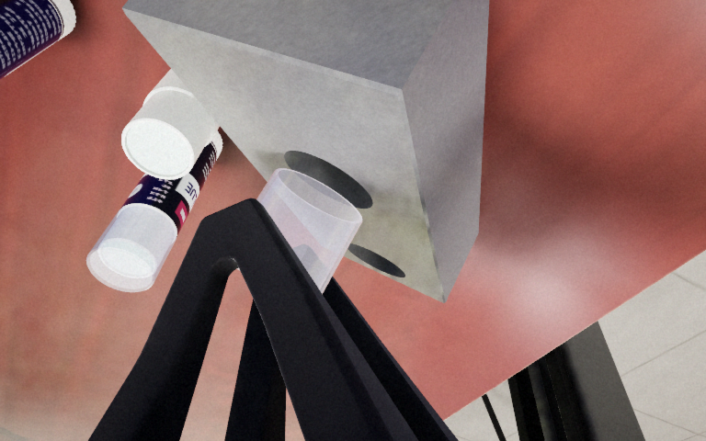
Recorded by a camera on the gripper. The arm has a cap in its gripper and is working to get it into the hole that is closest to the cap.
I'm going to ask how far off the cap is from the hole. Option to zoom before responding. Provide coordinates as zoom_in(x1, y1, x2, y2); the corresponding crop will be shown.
zoom_in(250, 110, 420, 280)
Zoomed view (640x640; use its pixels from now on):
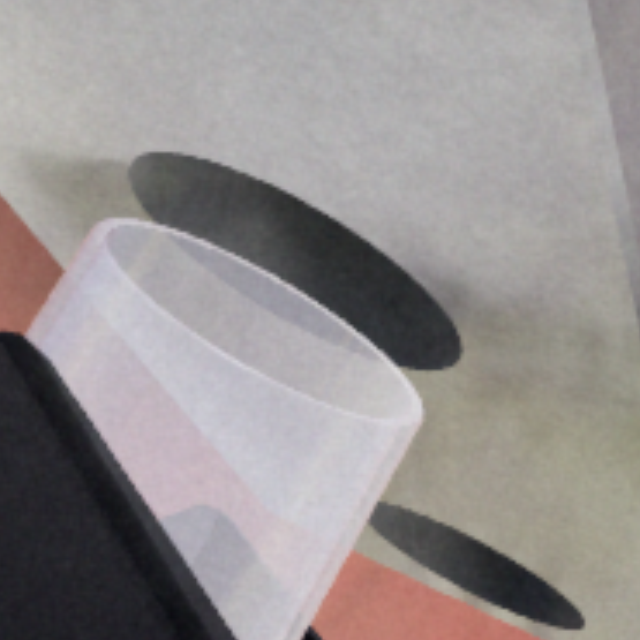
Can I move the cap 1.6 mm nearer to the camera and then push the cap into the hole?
Not yet. That move goes the wrong way. Move the cap 1.6 mm further from the camera. Then guide it straight in.
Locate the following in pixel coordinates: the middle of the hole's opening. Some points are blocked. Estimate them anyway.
[293, 267]
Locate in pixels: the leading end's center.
[258, 326]
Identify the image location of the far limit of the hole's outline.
[268, 310]
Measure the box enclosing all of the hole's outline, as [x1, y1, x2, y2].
[128, 151, 462, 370]
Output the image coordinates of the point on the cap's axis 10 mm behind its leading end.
[182, 455]
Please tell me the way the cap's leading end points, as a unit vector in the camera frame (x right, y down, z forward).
[0.47, -0.85, 0.24]
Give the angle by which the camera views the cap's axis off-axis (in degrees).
75.6 degrees
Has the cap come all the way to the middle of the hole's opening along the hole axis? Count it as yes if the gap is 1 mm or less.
No
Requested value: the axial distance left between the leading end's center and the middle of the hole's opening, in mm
5.3 mm
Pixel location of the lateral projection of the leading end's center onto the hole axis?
[255, 332]
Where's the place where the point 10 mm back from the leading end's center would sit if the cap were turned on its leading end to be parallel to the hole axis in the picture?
[182, 454]
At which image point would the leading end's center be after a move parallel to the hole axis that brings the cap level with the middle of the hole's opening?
[297, 260]
